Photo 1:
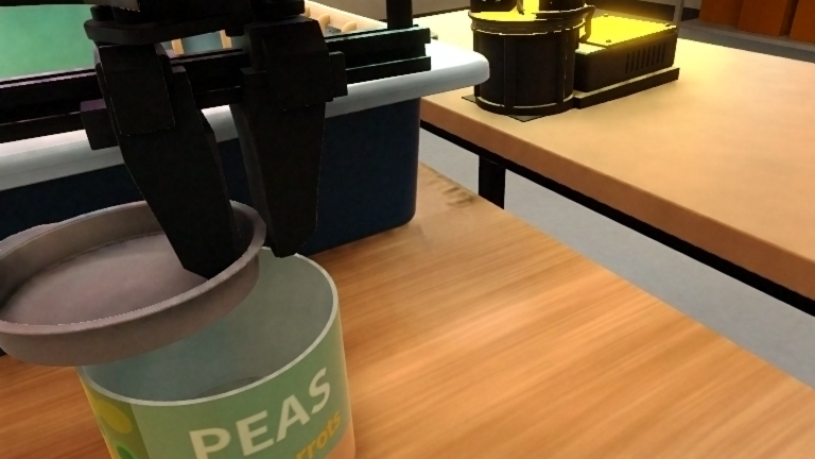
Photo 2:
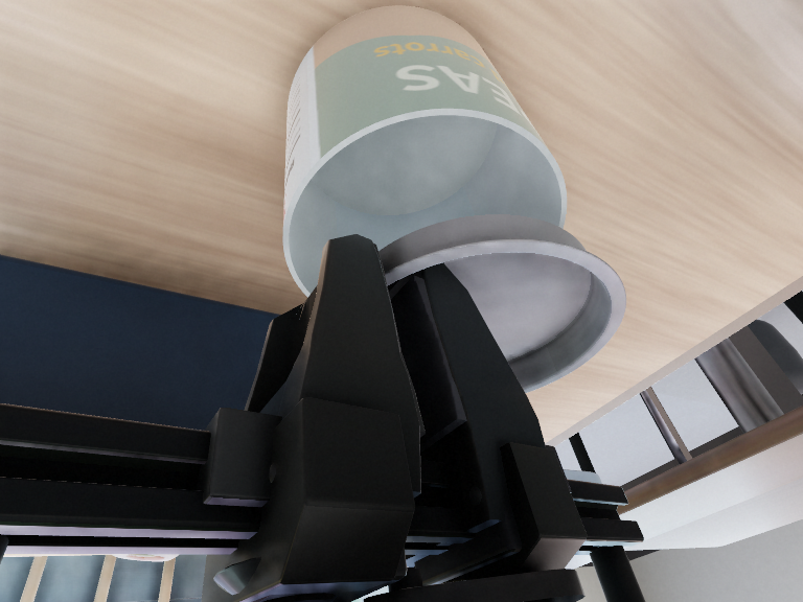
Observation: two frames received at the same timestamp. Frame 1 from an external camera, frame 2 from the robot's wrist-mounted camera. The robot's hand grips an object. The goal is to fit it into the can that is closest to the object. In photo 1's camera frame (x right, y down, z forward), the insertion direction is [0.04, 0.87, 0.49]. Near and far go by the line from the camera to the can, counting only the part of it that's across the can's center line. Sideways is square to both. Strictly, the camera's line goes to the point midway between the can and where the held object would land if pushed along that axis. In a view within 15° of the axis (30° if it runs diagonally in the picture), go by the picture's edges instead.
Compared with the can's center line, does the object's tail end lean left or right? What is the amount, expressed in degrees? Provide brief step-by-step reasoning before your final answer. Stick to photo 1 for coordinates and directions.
Leading end at (136, 288)
10 mm back along its center line: (124, 252)
If it were straight, that would be at (125, 253)
The difference has a component of 0.3 px left
At about 4.67 px/mm, that's 0.3 / 4.67 = 0.1 mm
Its tail end leans asin(0.1 / 10) = 1° that way, so its leading end points right
So: Left, 1°

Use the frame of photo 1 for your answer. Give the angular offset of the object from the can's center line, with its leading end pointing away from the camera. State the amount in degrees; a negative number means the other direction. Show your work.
Leading end at (136, 288)
10 mm back along its center line: (124, 252)
If it were straight, that would be at (125, 253)
The difference has a component of 1.6 px away from the camera
At about 1.97 px/mm, that's 1.6 / 1.97 = 0.8 mm
Its tail end leans asin(0.8 / 10) = 5° that way, so its leading end points towards the camera
So: -5
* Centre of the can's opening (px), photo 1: (211, 311)
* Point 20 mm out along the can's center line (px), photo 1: (194, 242)
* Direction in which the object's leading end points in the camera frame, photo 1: [0.08, 0.90, 0.43]
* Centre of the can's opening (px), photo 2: (427, 245)
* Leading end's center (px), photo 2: (465, 308)
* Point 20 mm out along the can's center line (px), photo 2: (446, 313)
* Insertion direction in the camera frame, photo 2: [-0.14, -0.75, 0.65]
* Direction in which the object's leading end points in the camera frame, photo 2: [-0.10, -0.79, 0.60]
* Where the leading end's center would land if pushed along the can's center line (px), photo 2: (458, 285)
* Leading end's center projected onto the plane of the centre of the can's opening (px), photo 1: (143, 313)
